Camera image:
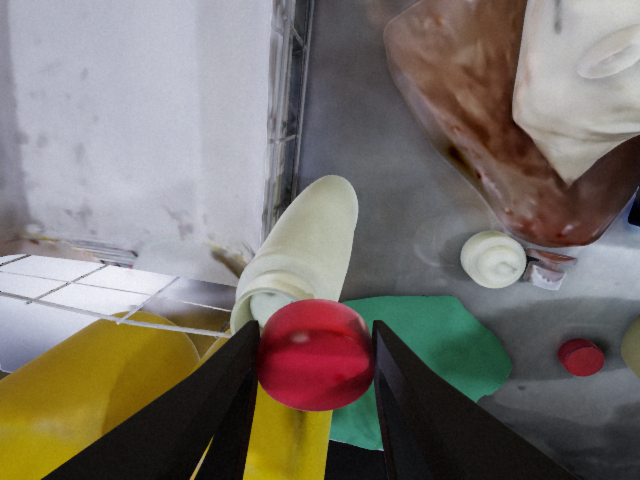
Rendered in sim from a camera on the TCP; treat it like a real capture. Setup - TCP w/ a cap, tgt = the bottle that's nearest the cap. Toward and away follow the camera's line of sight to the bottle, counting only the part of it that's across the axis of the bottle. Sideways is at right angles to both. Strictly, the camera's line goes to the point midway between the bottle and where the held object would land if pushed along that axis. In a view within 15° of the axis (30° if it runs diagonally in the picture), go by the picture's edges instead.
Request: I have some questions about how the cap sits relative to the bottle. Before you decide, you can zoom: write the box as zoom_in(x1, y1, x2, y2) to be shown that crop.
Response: zoom_in(190, 160, 490, 460)
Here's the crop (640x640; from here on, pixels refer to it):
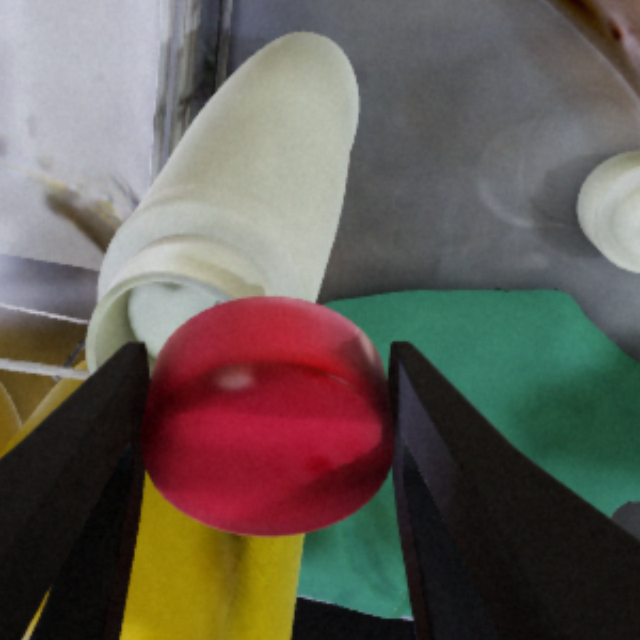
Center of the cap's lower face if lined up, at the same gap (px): (161, 379)
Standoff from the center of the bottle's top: 7 mm
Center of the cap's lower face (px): (268, 389)
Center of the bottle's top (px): (172, 357)
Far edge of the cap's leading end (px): (232, 465)
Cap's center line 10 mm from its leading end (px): (268, 437)

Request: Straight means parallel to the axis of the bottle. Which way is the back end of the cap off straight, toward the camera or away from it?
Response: Away from the camera, by 9°.
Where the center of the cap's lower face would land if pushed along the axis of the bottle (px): (274, 366)
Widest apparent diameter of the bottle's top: 184 px
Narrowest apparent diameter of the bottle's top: 159 px

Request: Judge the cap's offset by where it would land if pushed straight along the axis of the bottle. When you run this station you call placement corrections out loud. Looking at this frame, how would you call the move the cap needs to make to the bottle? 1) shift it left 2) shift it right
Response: 1

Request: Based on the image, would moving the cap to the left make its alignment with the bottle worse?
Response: No
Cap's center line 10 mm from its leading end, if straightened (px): (259, 426)
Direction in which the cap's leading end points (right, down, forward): [0.00, -0.45, 0.89]

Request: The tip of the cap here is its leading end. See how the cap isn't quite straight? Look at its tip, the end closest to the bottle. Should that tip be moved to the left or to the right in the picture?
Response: Right

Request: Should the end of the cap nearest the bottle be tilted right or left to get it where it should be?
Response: right
